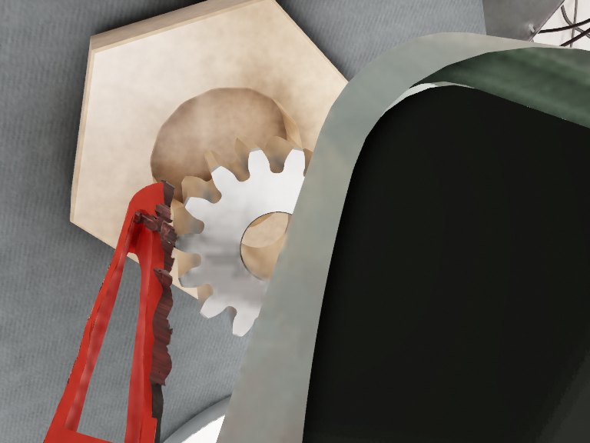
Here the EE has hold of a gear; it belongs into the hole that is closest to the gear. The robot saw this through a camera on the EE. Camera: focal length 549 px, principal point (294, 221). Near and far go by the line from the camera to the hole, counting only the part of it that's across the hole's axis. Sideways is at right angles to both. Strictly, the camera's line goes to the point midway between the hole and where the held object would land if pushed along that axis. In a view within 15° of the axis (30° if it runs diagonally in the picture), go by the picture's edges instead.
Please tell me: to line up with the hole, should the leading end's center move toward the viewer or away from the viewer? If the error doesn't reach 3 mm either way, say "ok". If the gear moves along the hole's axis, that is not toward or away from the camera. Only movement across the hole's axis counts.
toward

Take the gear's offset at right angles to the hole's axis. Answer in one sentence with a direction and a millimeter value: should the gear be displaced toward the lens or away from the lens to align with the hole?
It should be displaced 7.6 mm toward the lens.

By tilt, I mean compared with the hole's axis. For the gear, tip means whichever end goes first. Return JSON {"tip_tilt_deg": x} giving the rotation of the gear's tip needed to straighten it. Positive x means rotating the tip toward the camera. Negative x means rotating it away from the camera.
{"tip_tilt_deg": 15}

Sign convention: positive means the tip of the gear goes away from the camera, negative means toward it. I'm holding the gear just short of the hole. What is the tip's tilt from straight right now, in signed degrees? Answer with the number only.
15

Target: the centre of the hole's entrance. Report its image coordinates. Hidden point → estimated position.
(230, 164)

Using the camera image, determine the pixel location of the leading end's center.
(258, 218)

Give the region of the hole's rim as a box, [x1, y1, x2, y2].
[150, 87, 302, 232]

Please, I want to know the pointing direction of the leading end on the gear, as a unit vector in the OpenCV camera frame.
[-0.21, -0.24, 0.95]

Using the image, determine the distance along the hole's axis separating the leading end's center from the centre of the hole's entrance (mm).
20.3 mm

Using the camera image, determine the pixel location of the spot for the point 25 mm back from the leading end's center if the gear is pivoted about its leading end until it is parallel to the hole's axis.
(289, 270)

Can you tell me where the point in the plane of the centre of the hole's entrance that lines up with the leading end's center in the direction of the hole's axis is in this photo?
(239, 187)
